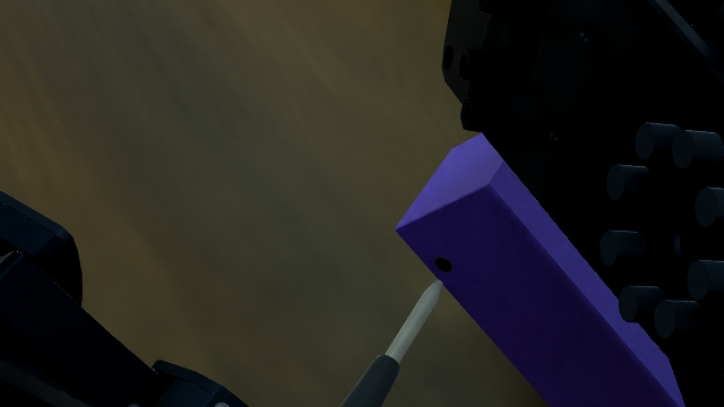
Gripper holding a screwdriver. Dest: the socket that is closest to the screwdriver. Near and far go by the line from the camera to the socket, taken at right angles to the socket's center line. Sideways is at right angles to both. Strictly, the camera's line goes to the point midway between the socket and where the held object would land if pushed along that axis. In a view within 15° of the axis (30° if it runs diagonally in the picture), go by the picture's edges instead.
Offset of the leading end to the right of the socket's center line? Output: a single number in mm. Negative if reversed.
1.9
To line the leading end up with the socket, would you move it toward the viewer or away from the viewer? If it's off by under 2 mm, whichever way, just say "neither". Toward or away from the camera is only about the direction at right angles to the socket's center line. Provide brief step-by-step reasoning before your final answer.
Leading end at (439, 282), socket at (443, 265)
Gap along the axis ≈ 9.6 mm
Pushed straight in, it lands at (452, 262)
Its miss has a component of 7.2 px toward the viewer
Scale that way ≈ 2.14 px/mm
Offset = 7.2 / 2.14 = 3.4 mm
So: Away
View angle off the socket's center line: 49°
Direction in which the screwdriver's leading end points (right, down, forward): [0.45, -0.63, 0.63]
